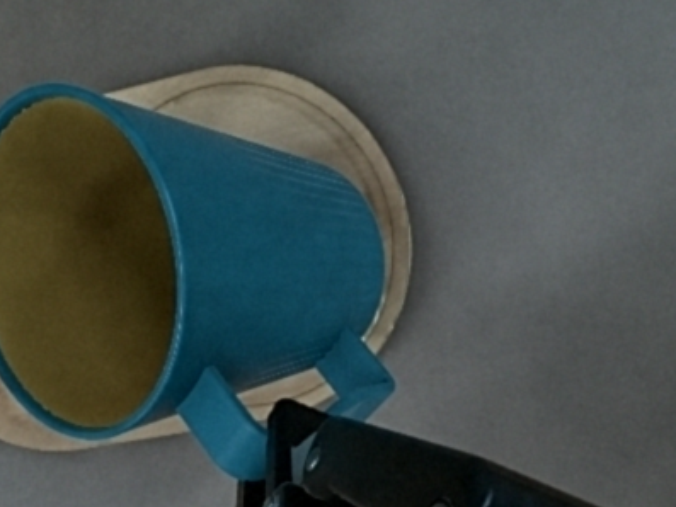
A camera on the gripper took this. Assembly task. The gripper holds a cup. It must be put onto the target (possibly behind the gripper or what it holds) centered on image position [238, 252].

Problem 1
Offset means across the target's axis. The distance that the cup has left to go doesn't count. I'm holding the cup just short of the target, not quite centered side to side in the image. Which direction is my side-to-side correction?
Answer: Leftward.
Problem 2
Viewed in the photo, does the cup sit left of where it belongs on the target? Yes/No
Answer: No
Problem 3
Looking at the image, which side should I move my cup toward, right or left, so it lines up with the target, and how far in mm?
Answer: Left, 30.6 mm
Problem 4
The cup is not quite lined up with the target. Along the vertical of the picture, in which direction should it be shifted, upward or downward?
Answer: Upward
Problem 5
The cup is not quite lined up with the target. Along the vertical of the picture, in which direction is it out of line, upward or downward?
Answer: Downward
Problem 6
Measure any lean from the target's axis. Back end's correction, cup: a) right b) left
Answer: a
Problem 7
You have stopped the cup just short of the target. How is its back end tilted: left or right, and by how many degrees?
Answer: Left, 24°
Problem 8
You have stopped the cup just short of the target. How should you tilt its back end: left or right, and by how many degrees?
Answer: Right, 24°
